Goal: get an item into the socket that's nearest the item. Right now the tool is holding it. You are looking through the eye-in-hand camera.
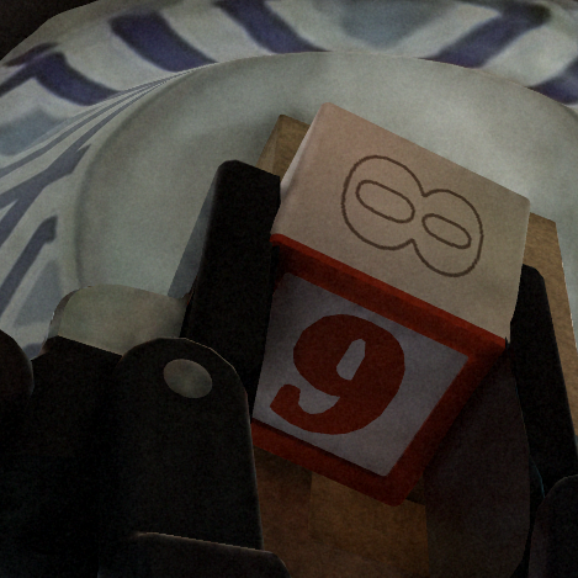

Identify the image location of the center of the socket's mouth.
(424, 482)

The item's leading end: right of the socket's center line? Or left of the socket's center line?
left

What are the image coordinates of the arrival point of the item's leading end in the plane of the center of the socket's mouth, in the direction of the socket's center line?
(301, 401)

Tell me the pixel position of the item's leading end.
(314, 379)

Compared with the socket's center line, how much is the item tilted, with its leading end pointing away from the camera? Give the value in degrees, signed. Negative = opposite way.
5

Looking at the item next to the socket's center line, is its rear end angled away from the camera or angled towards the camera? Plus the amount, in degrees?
towards, 5°

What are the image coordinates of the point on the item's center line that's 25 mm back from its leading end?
(398, 239)

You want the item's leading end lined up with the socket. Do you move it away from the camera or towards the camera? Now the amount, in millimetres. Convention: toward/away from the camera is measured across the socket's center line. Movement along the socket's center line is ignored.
towards, 1 mm

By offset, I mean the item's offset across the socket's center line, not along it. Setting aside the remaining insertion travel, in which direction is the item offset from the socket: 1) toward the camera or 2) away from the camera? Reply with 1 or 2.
2

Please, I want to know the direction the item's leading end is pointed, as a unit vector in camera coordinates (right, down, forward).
[-0.42, 0.70, 0.58]

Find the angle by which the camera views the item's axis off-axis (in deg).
48°

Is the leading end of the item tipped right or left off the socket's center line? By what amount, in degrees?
left, 2°

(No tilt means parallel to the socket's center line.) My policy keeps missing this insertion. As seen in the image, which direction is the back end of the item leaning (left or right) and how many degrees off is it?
Right, 2 degrees

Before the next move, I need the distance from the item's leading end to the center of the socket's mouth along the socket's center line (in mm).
4 mm

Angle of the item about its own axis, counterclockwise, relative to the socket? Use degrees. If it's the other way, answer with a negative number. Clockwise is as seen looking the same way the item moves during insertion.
-7

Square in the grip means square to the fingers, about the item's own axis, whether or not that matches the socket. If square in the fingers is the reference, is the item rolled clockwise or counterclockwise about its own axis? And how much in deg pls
clockwise, 8°
